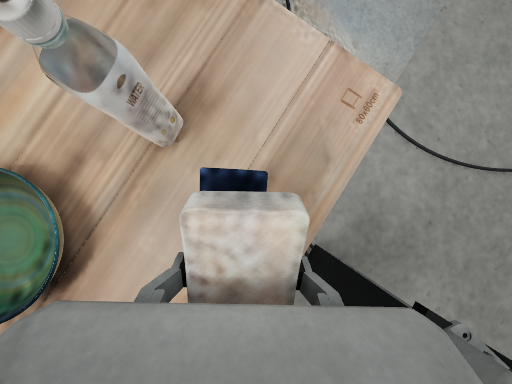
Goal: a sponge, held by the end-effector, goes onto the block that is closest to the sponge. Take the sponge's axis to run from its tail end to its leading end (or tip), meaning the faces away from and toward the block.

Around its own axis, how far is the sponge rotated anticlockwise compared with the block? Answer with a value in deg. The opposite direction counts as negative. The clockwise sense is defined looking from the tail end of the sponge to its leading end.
0

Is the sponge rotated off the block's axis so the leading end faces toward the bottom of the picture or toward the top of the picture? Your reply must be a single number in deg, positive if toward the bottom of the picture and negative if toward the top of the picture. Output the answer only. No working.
-26

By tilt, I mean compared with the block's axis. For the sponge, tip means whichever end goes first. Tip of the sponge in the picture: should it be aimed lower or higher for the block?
lower

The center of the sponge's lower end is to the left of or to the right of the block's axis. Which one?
right

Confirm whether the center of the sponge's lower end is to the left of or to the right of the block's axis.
right

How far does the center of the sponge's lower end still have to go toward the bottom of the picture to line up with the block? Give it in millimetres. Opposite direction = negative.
-10.4

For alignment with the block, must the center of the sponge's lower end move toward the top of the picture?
yes
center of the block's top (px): (232, 238)
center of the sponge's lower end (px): (242, 259)
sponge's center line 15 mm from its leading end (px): (242, 274)
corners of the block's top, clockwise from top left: (199, 167), (268, 169), (264, 308), (194, 308)
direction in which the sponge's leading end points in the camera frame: [-0.04, -0.43, 0.90]
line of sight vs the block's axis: 12°

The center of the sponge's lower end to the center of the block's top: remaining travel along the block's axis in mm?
Unclear when looking along the axis: probably 23 to 44 mm. A look from the side would help.
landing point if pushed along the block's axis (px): (242, 249)
